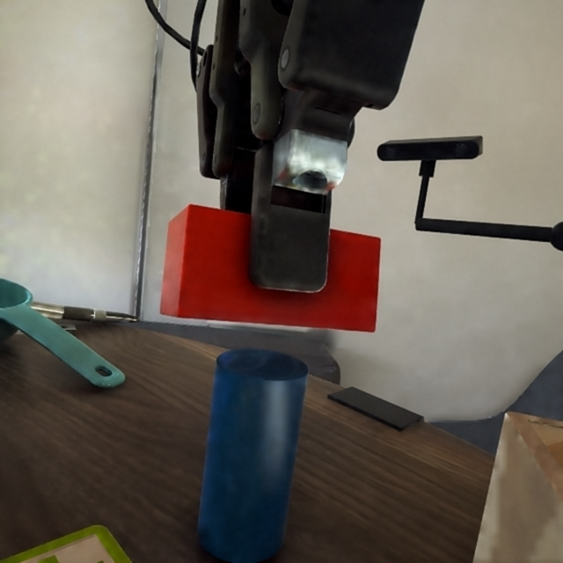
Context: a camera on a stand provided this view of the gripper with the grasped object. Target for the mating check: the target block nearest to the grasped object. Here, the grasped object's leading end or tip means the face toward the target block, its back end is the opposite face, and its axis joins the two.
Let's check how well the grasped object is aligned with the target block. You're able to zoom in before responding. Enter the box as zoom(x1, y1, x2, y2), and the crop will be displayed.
zoom(90, 210, 400, 520)
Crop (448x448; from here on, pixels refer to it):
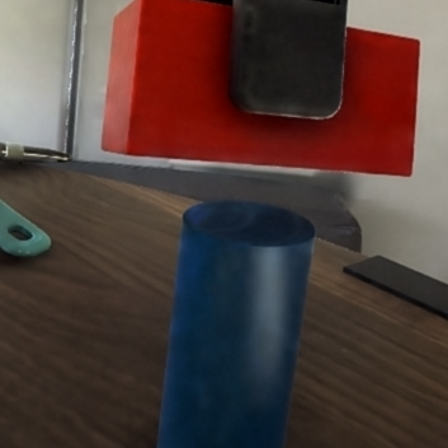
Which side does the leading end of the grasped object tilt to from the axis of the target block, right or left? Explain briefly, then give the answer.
Leading end at (254, 163)
10 mm back along its center line: (258, 116)
If it were straight, that would be at (260, 117)
The difference has a component of 1.8 px left
At about 4.74 px/mm, that's 1.8 / 4.74 = 0.4 mm
Its back end leans asin(0.4 / 10) = 2° that way, so its leading end points right
Answer: right
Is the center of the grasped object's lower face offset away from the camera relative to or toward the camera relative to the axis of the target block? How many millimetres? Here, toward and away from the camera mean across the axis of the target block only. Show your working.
Leading end at (254, 163), target block at (249, 220)
Gap along the axis ≈ 13.8 mm
Pushed straight on, it lands at (247, 226)
Its miss has a component of 5.9 px toward the camera
Scale that way ≈ 1.53 px/mm
Offset = 5.9 / 1.53 = 3.9 mm
Answer: toward, 3.9 mm
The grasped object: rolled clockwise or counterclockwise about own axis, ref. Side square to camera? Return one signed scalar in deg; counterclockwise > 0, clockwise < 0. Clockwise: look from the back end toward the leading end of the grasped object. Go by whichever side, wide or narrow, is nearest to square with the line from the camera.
22
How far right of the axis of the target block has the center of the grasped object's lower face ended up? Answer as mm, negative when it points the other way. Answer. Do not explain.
-0.4
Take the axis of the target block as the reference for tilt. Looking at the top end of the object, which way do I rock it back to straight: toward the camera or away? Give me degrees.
Toward the camera, 13°
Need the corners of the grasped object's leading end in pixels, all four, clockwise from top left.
(99, 150), (344, 169), (413, 177), (127, 155)
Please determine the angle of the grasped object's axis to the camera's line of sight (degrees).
89°
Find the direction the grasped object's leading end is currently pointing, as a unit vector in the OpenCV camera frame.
[-0.08, 0.99, -0.07]
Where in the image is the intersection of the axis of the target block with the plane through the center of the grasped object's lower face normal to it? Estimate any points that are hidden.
(257, 159)
